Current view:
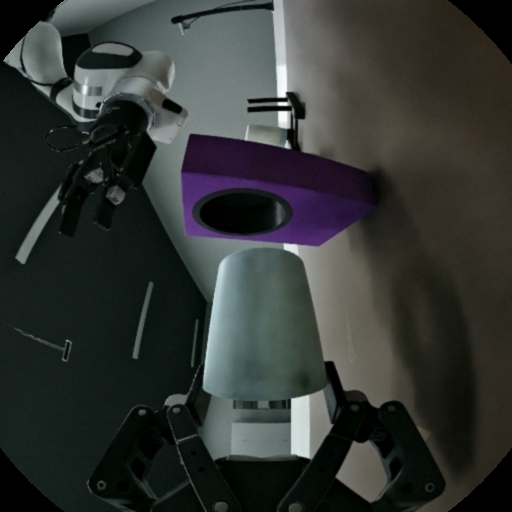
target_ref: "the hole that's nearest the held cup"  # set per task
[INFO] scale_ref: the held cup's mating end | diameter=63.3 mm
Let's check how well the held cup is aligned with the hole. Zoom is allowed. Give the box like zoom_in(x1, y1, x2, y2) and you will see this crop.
zoom_in(100, 130, 400, 430)
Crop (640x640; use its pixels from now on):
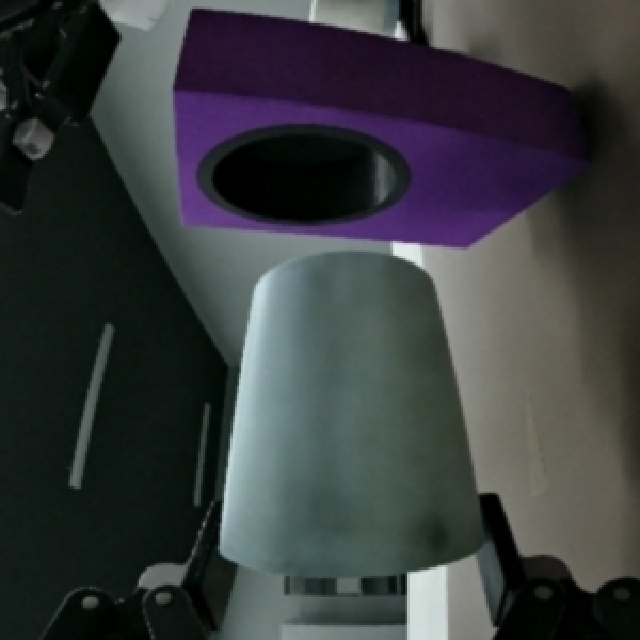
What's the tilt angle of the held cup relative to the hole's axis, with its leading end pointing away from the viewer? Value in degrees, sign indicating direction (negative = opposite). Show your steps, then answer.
If it were straight, the held cup would be seen about 74° from end-on
It's seen about 69° from end-on
Its rear end leans 74 - 69 = 5° toward the viewer, so its leading end points away from the viewer
So: 5
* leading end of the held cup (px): (344, 282)
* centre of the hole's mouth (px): (303, 185)
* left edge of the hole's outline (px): (214, 187)
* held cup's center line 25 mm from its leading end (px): (347, 357)
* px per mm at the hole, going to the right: 2.8
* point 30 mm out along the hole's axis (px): (303, 266)
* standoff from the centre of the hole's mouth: 35.7 mm
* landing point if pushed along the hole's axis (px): (342, 183)
